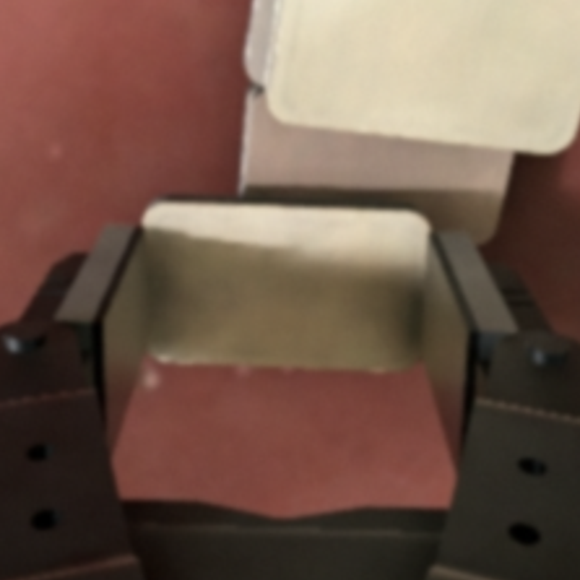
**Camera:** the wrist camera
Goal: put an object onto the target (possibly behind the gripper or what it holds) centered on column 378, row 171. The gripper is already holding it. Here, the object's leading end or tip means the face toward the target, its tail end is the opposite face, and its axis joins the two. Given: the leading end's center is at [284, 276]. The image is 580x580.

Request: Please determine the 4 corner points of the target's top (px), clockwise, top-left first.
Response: [254, 85], [526, 109], [492, 249], [237, 230]
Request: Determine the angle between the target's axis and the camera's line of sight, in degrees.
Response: 30
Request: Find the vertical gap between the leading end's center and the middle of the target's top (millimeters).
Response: 12
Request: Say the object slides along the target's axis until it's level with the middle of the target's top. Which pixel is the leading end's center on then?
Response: [280, 237]
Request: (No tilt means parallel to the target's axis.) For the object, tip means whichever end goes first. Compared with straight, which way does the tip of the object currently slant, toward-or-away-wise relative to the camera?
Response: Away from the camera
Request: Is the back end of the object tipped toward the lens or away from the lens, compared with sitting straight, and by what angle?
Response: Toward the lens, 11°
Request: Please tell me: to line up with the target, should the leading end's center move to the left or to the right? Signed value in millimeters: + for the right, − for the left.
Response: +20
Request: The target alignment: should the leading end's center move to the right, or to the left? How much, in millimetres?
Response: 20 mm right
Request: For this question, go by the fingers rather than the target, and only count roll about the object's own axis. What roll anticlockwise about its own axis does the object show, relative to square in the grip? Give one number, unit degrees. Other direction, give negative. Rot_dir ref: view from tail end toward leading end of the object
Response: -1
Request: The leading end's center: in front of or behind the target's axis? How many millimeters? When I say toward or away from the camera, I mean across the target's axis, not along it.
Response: 10 mm behind
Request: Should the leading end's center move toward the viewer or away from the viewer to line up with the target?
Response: Toward
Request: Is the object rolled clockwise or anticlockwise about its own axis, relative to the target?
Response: Anticlockwise
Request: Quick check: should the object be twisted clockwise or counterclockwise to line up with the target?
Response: clockwise
